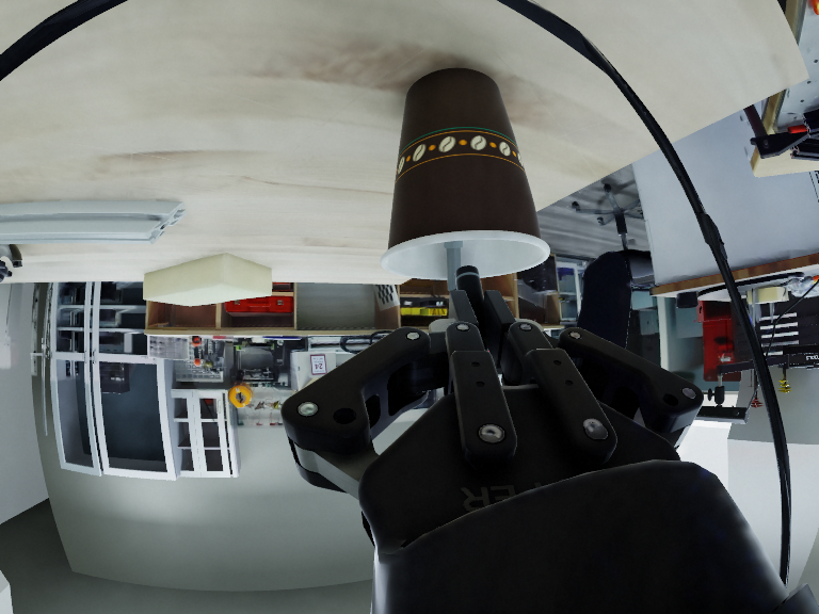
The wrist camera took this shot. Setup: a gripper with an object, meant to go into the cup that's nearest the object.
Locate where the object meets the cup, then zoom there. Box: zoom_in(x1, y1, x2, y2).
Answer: zoom_in(310, 100, 580, 370)
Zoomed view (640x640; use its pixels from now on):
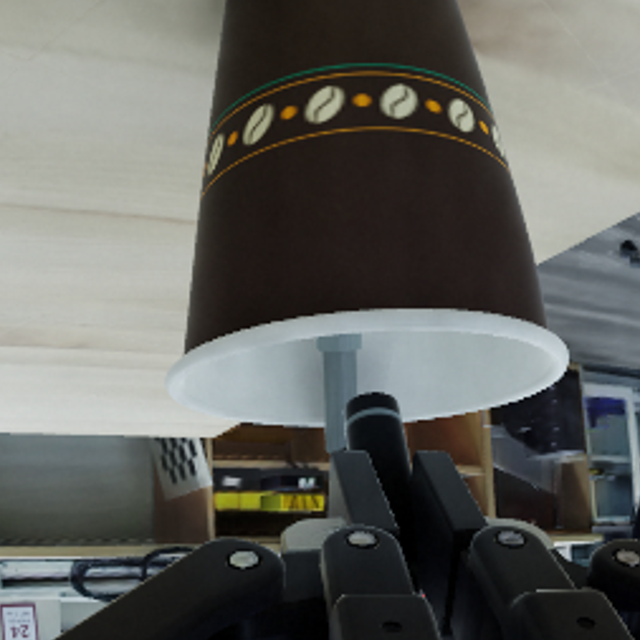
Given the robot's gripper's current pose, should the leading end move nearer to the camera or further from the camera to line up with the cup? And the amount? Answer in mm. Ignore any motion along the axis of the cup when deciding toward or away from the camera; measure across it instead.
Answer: Can't tell exactly from this view: somewhere between 7 mm nearer and 4 mm further. I'd look again from closer, or from another side.
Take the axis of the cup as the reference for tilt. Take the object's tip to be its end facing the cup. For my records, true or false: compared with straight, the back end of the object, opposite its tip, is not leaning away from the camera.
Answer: True
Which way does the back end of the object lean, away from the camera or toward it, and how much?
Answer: Toward the camera, 24 degrees.
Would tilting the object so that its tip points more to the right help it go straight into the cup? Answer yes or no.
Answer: yes
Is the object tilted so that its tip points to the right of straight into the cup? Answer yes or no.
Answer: no
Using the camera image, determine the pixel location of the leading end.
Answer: [371, 408]
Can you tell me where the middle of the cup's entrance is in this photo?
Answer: [368, 387]
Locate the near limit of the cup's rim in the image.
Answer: [364, 332]
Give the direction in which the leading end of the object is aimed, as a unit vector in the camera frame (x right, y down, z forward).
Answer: [-0.03, -0.86, 0.51]
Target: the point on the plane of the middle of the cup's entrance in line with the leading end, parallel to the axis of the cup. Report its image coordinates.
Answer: [369, 391]
